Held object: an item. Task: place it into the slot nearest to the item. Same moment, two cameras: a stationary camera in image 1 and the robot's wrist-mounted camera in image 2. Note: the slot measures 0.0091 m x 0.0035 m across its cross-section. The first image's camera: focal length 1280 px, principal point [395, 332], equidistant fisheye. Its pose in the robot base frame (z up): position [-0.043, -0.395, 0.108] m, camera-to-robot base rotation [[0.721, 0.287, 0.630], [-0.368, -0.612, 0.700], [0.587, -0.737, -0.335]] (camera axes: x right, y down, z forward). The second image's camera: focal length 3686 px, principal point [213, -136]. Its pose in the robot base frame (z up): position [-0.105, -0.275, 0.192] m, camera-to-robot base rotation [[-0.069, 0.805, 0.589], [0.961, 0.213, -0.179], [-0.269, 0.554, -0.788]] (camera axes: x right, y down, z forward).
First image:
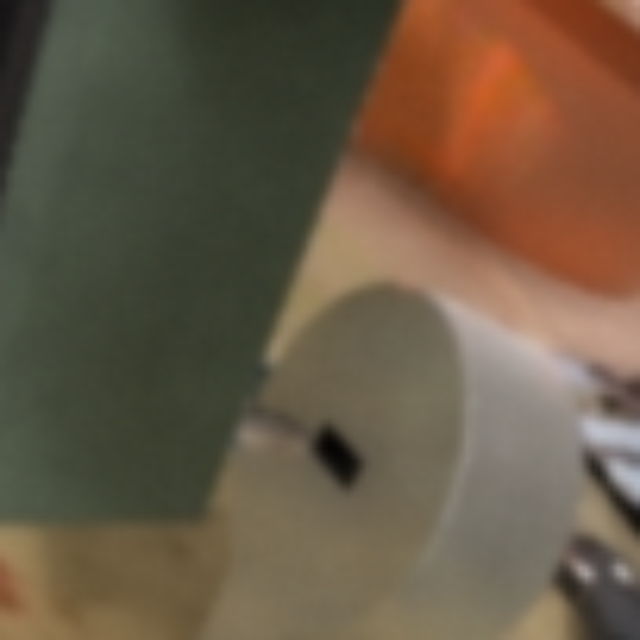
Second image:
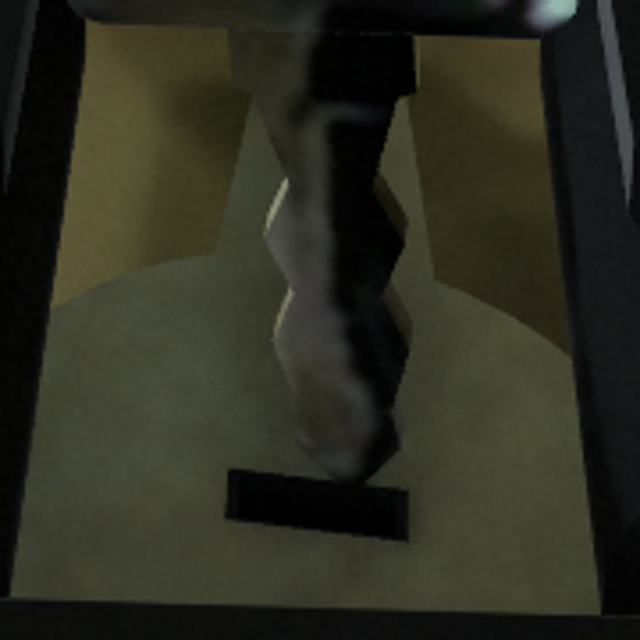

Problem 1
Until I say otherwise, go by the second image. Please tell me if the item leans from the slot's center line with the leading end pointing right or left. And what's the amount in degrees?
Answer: 11 deg right
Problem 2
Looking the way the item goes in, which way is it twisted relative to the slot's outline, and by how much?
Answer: Clockwise, 5°
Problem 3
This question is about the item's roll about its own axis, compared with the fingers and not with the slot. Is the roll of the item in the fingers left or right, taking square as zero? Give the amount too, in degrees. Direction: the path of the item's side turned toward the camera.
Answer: 6 deg left
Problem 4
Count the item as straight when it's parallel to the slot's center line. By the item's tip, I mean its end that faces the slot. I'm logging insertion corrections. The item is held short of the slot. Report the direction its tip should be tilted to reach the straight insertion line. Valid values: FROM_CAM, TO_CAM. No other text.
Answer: TO_CAM
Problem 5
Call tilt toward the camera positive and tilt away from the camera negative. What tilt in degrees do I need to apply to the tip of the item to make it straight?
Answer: +3°
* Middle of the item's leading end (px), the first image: [309, 442]
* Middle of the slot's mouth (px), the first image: [336, 455]
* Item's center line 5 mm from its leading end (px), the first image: [279, 433]
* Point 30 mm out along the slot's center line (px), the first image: [111, 376]
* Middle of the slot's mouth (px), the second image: [317, 504]
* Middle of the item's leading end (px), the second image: [351, 469]
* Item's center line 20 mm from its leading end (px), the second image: [335, 215]
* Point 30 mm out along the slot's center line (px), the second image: [396, 111]
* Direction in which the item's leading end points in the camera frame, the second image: [0.07, 0.78, 0.62]
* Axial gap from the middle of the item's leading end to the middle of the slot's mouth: 3.1 mm
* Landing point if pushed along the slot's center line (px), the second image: [343, 507]
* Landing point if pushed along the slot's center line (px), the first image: [330, 449]
